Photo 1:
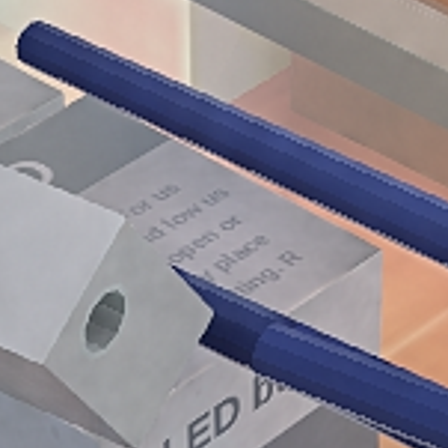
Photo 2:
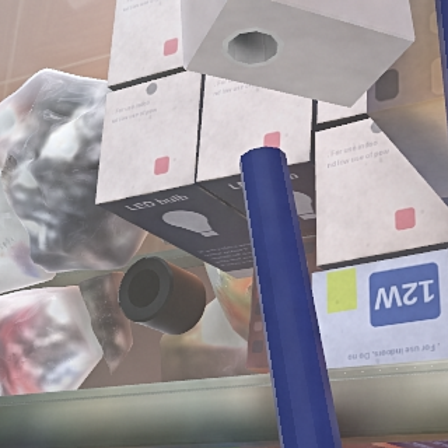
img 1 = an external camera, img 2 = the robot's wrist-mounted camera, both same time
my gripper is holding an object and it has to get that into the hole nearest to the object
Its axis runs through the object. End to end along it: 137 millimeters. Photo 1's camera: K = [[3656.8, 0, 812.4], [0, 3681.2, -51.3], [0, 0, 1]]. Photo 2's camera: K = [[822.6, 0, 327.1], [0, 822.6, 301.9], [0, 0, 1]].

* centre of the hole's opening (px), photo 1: (104, 321)
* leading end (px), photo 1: (266, 349)
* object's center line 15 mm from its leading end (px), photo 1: (358, 386)
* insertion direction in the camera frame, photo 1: [-0.88, -0.31, 0.37]
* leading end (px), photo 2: (262, 158)
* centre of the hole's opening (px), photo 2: (252, 48)
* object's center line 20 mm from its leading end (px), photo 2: (281, 268)
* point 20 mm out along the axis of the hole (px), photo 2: (260, 143)
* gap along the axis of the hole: 26.3 mm
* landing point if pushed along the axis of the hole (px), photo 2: (251, 28)
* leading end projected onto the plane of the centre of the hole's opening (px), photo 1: (115, 285)
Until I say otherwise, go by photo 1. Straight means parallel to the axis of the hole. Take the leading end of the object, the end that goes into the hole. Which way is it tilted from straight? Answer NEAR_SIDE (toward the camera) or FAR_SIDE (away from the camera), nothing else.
NEAR_SIDE
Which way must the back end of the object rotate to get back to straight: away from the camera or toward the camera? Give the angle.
Toward the camera, 4°
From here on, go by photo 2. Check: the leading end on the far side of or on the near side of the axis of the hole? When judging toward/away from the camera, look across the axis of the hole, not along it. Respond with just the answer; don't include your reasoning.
near side
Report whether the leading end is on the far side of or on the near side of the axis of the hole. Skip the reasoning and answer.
near side
